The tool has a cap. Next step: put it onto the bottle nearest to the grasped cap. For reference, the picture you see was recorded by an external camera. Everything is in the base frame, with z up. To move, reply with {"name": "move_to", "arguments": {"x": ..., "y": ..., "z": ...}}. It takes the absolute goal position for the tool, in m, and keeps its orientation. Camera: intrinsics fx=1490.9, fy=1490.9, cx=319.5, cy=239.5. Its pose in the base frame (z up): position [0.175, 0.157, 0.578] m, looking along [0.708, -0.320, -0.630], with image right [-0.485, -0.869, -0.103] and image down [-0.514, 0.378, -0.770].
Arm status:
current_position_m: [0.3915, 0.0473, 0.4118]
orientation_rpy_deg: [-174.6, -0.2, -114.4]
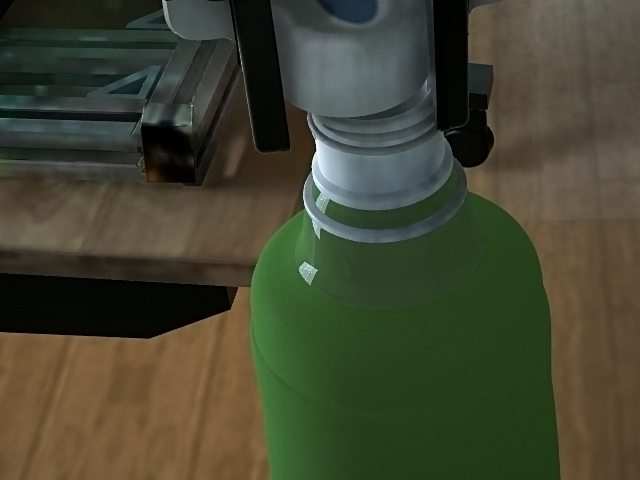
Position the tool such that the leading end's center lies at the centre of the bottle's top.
{"name": "move_to", "arguments": {"x": 0.3917, "y": 0.0428, "z": 0.4061}}
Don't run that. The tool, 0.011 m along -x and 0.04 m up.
{"name": "move_to", "arguments": {"x": 0.3805, "y": 0.0473, "z": 0.4518}}
